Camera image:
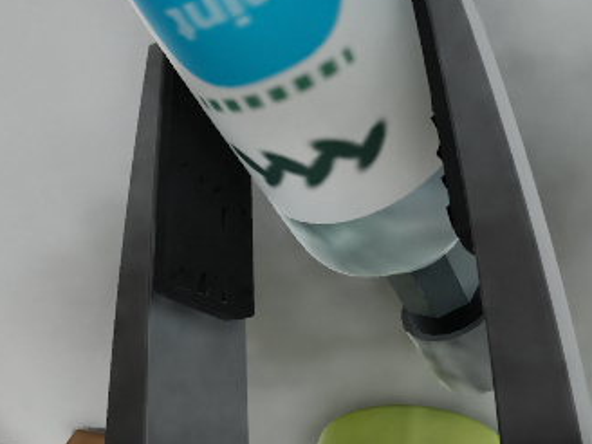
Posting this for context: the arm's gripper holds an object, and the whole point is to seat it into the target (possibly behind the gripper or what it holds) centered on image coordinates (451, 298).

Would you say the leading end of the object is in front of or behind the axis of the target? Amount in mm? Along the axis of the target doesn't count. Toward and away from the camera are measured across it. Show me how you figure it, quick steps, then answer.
Leading end at (440, 282), target at (451, 298)
Gap along the axis ≈ 4.6 mm
Pushed straight in, it lands at (448, 295)
Its miss has a component of 4.4 px away from the viewer
Scale that way ≈ 2.86 px/mm
Offset = 4.4 / 2.86 = 1.5 mm
Final answer: behind, 1.5 mm
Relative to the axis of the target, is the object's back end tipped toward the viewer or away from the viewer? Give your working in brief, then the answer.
If it were straight, the object would be seen about 50° from end-on
It's seen about 42° from end-on
Its back end leans 50 - 42 = 8° toward the viewer, so its leading end points away from the viewer
Final answer: toward
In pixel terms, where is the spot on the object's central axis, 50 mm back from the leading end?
(347, 115)
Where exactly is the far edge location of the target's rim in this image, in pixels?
(437, 273)
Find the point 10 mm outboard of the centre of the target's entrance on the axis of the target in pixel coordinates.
(434, 269)
